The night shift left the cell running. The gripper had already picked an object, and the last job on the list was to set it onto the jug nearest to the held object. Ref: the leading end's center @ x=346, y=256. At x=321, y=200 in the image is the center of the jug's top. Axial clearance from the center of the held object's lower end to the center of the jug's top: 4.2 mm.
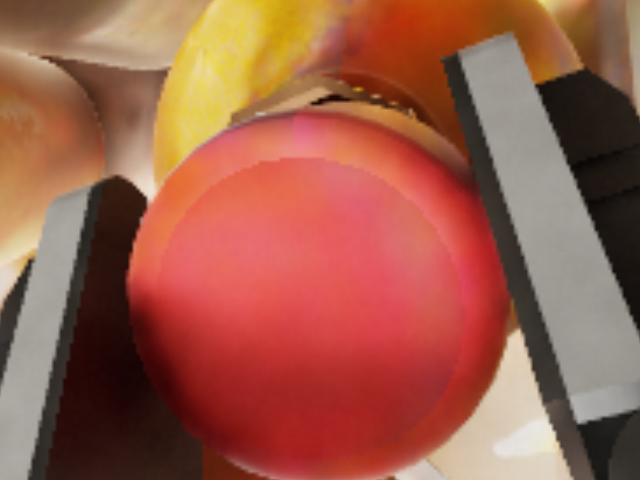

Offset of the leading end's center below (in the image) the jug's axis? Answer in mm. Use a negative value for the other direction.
6.1
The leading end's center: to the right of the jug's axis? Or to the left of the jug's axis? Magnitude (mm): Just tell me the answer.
Right, 3.7 mm
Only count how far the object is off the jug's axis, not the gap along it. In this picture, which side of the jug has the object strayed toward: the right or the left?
It has strayed toward the right.
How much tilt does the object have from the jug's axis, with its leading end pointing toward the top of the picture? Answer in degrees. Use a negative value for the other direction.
3
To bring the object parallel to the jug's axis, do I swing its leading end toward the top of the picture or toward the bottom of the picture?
Down
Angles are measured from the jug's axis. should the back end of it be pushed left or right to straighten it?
right
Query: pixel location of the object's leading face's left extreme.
x=201, y=251
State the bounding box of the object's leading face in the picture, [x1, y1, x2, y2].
[201, 101, 502, 399]
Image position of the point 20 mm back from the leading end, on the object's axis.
x=312, y=307
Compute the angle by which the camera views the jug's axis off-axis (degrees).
11°
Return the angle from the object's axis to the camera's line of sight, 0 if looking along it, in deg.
16°
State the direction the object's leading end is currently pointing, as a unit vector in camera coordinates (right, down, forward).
[0.16, -0.19, 0.97]
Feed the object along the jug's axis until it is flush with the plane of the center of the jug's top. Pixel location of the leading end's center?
x=350, y=249
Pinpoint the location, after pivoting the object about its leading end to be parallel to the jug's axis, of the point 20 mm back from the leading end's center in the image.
x=319, y=298
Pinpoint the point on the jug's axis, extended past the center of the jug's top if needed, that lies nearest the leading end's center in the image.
x=315, y=204
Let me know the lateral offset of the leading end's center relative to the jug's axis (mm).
7.1 mm
